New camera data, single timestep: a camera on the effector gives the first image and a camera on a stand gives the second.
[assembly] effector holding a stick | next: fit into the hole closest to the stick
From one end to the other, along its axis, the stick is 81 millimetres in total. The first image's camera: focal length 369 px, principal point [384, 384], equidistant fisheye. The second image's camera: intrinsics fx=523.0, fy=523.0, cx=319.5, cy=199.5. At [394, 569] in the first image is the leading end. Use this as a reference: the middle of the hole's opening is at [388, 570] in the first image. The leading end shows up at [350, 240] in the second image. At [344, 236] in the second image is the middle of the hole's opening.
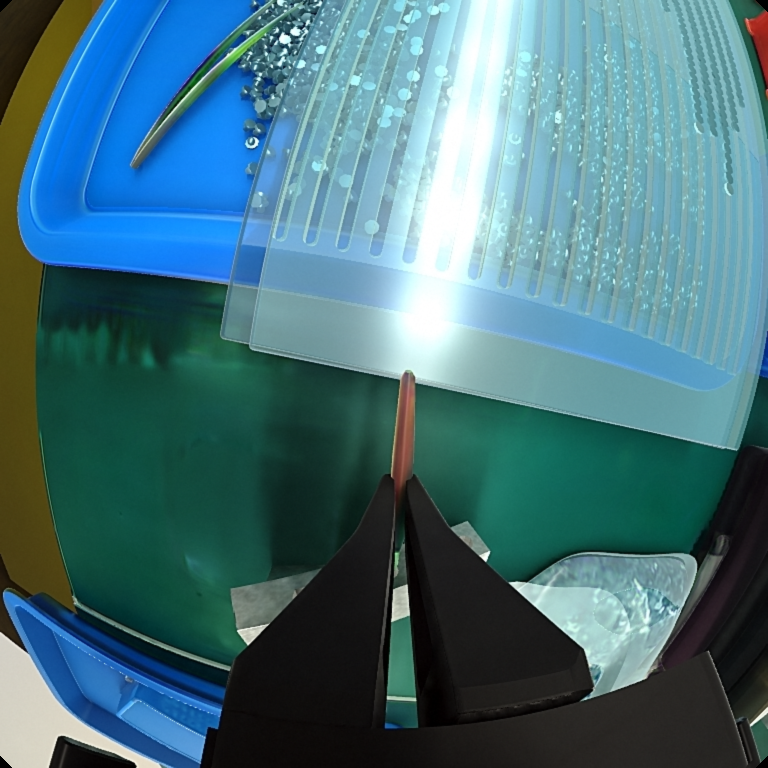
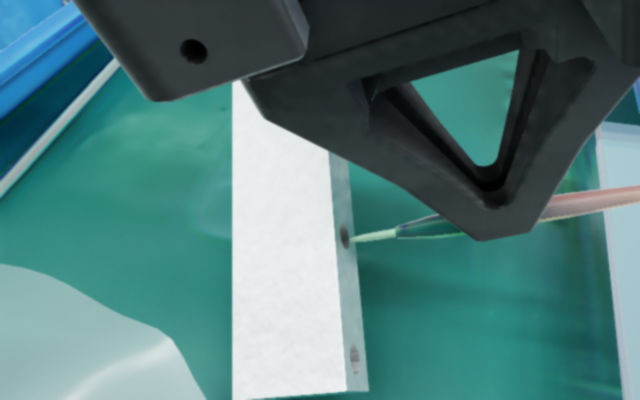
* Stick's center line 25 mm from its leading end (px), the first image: [398, 527]
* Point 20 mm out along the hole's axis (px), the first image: [390, 540]
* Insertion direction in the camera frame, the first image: [-0.02, 0.87, 0.49]
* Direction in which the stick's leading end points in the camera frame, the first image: [-0.02, 0.89, 0.46]
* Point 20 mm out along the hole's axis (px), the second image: [414, 223]
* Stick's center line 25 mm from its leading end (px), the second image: [441, 225]
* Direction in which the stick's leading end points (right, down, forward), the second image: [-0.93, 0.18, 0.31]
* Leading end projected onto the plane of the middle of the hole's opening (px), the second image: [343, 241]
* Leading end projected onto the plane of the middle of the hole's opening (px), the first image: [394, 572]

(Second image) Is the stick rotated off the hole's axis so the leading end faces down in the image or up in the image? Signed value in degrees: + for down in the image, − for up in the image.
-1

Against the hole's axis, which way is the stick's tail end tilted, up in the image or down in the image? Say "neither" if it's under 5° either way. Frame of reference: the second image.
neither

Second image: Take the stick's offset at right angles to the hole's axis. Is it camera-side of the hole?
Yes.

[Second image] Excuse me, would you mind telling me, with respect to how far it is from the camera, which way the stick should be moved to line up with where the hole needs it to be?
Farther from the camera

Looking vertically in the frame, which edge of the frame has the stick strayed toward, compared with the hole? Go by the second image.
The bottom edge

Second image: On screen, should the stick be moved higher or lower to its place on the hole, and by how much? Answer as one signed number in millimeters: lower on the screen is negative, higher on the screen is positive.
+1.3 mm

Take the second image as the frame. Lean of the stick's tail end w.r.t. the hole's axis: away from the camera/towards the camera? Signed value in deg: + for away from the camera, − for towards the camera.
+1

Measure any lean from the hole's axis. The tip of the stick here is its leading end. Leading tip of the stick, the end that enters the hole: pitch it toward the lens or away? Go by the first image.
Away
